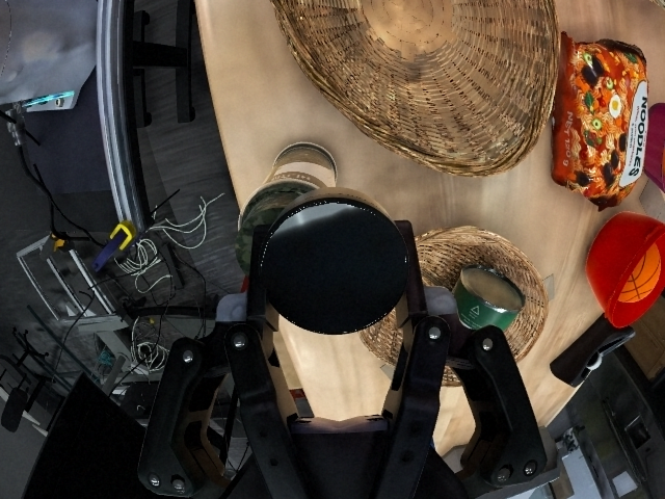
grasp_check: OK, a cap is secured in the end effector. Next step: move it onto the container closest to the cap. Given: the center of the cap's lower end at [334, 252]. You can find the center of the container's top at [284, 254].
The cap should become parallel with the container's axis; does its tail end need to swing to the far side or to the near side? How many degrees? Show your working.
Leading end at [334, 252]
10 mm back along its center line: [334, 262]
If it were straight, that would be at [334, 266]
The difference has a component of 3.8 px to the near side
At about 2.4 px/mm, that's 3.8 / 2.4 = 1.6 mm
Its tail end leans asin(1.6 / 10) = 9° that way, so its leading end points to the far side
Answer: far side, 9°

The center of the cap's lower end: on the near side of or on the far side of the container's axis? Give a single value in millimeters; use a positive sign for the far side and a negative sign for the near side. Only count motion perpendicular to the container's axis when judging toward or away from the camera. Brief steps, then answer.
Leading end at [334, 252], container at [284, 254]
Gap along the axis ≈ 5.5 mm
Pushed straight on, it lands at [333, 244]
Its miss has a component of 15.0 px to the near side
Scale that way ≈ 2.15 px/mm
Offset = 15.0 / 2.15 = 7.0 mm
Answer: -7.0

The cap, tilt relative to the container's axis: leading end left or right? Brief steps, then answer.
Leading end at [334, 252]
10 mm back along its center line: [334, 262]
If it were straight, that would be at [334, 266]
The difference has a component of 1.3 px left
At about 2.86 px/mm, that's 1.3 / 2.86 = 0.5 mm
Its tail end leans asin(0.5 / 10) = 3° that way, so its leading end points right
Answer: right

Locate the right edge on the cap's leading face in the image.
[397, 259]

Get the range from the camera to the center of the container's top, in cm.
12.0 cm

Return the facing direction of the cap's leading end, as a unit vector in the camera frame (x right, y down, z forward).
[0.01, -0.36, 0.93]
